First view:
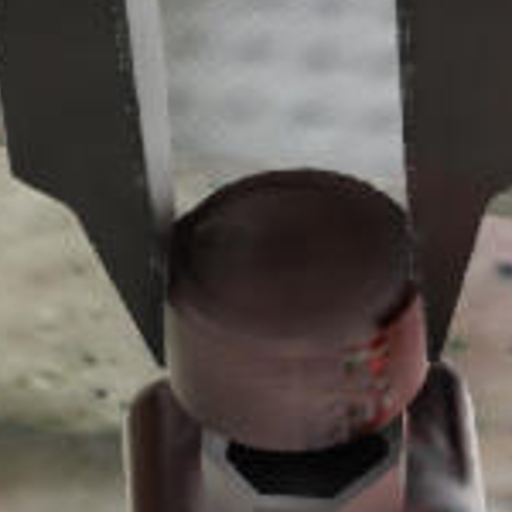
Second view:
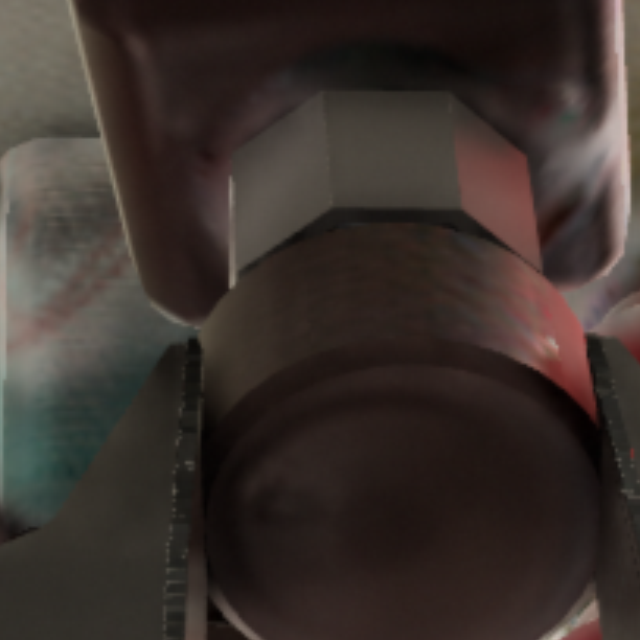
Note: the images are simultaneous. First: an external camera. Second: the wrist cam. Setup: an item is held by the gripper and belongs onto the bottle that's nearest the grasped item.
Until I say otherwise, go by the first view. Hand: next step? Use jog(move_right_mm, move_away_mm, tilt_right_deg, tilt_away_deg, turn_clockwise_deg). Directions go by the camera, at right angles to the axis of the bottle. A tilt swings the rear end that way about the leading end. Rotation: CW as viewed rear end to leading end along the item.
jog(0.1, -2.2, 0, -14, 0)
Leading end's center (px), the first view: [298, 359]
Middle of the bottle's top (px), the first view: [304, 421]
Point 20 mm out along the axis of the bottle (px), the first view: [296, 320]
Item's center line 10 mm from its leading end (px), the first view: [293, 289]
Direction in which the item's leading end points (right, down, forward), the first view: [0.05, 0.73, 0.68]
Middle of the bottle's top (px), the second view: [386, 317]
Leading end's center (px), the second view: [390, 393]
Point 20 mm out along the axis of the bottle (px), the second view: [406, 542]
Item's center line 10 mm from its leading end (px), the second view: [397, 483]
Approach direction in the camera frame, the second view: [-0.08, -0.76, 0.65]
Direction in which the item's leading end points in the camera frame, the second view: [-0.06, -0.58, 0.81]
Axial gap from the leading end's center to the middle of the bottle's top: 9.0 mm
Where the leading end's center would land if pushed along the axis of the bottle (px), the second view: [382, 295]
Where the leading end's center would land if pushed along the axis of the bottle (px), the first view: [301, 403]
